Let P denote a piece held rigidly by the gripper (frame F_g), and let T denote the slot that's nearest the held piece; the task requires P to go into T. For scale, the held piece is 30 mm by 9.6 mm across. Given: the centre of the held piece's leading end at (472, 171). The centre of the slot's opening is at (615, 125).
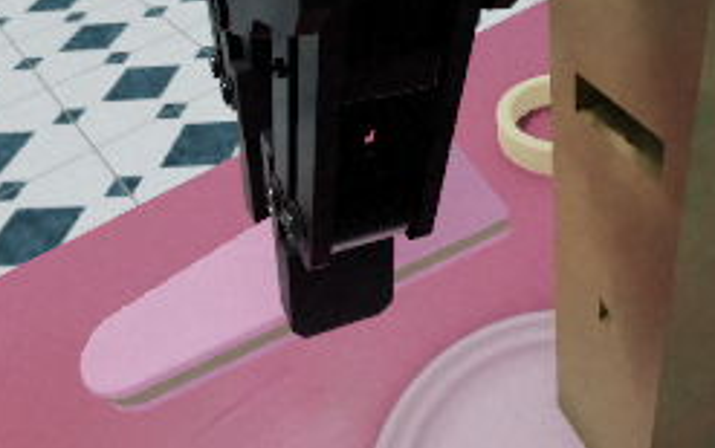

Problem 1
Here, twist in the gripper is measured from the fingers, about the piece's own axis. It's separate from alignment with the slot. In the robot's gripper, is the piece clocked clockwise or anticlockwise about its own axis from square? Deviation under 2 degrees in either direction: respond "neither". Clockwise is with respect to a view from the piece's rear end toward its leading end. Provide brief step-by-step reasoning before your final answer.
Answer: Across its leading end, its midline runs from (438, 126) to (511, 222)
Square in the fingers, that would run from (441, 138) to (508, 210)
So it's rolled about 14° clockwise
Answer: clockwise
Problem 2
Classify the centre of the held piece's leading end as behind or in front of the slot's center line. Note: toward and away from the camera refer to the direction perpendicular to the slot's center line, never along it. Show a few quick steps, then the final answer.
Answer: Leading end at (472, 171), slot at (615, 125)
Gap along the axis ≈ 35.9 mm
Pushed straight in, it lands at (616, 114)
Its miss has a component of 5.2 px toward the viewer
Scale that way ≈ 2.25 px/mm
Offset = 5.2 / 2.25 = 2.3 mm
Answer: in front
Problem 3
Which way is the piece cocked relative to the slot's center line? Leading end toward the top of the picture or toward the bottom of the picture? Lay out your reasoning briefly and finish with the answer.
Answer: Leading end at (472, 171)
50 mm back along its center line: (248, 293)
If it were straight, that would be at (233, 265)
The difference has a component of 31.3 px toward the bottom of the picture
At about 5.31 px/mm, that's 31.3 / 5.31 = 5.9 mm
Its rear end leans asin(5.9 / 50) = 7° that way, so its leading end points toward the top of the picture
Answer: up
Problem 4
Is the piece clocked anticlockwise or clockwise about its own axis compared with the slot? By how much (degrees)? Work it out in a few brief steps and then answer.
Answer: Across its leading end, its midline runs from (438, 126) to (511, 222)
Matched to the slot, that would run from (440, 134) to (509, 214)
So it's rolled about 10° clockwise
Answer: 10 degrees clockwise
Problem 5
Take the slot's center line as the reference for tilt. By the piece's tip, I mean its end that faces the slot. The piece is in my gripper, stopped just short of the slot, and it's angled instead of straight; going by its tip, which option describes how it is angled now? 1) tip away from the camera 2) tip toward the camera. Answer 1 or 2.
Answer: 2
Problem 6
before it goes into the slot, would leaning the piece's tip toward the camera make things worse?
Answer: yes
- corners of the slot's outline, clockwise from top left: (574, 70), (665, 142), (660, 186), (574, 111)
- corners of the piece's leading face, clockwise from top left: (434, 112), (509, 208), (513, 235), (441, 140)
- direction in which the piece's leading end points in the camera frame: [0.87, -0.45, 0.22]
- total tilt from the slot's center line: 8 degrees
